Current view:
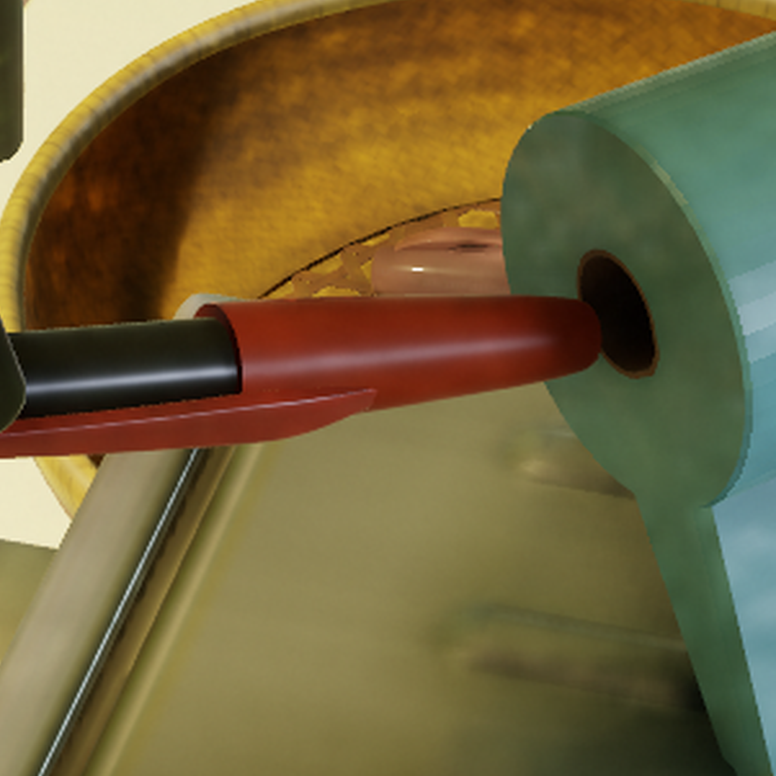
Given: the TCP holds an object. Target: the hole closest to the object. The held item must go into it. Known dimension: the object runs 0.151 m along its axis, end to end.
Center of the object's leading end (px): [584, 334]
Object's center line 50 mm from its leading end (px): [69, 379]
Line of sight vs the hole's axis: 61 degrees
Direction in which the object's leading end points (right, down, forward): [0.82, -0.10, 0.57]
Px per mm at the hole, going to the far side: 5.3
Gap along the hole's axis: 2.3 mm
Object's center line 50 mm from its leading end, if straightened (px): [95, 533]
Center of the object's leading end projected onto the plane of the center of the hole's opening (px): [604, 326]
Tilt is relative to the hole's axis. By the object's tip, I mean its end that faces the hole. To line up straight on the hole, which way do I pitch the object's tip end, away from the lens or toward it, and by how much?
Toward the lens, 5°
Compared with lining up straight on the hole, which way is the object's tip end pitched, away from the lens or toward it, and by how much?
Away from the lens, 5°
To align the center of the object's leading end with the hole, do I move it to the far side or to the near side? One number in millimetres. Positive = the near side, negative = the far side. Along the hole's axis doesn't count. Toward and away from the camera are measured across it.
3.0
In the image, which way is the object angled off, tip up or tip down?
Tip down
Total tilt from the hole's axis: 15 degrees
